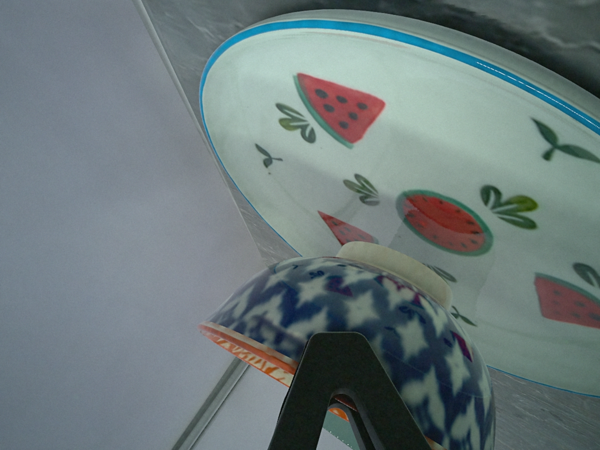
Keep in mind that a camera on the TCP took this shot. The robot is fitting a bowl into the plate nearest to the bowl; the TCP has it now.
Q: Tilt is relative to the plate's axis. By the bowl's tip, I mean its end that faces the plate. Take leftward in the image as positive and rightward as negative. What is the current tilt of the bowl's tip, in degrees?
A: 6°
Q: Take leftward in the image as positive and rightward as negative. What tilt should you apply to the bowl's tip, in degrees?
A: -6°
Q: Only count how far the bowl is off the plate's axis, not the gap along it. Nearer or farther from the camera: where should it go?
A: nearer
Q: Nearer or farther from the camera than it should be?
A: farther
